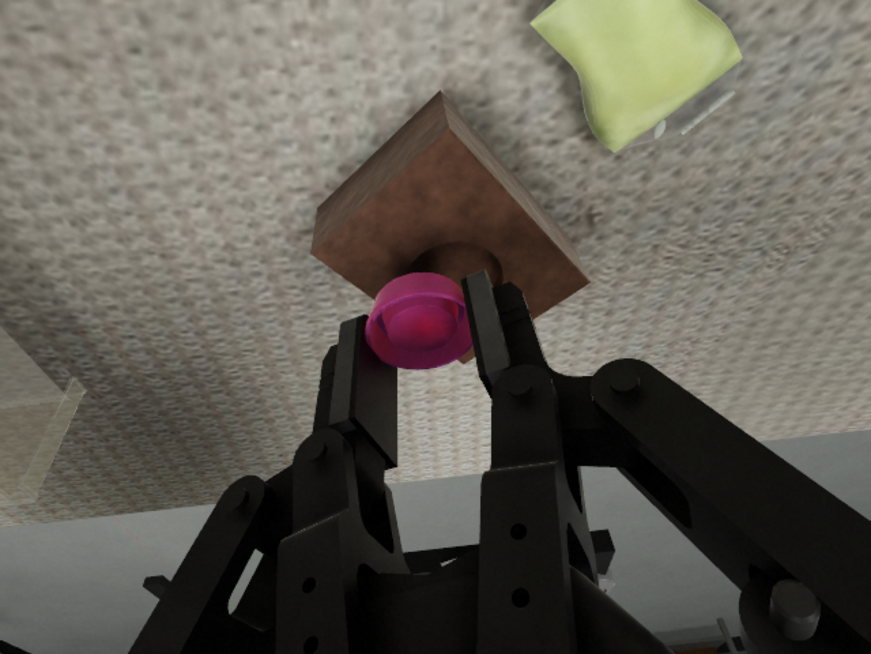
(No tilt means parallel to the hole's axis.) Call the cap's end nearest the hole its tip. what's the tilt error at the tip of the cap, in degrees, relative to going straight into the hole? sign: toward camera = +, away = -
+4°
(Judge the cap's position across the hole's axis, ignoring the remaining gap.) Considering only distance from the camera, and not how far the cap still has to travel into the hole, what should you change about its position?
Move it farther from the camera
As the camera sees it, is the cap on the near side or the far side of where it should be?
the near side
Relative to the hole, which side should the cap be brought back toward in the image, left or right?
Right
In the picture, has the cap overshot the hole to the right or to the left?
It has overshot to the left.
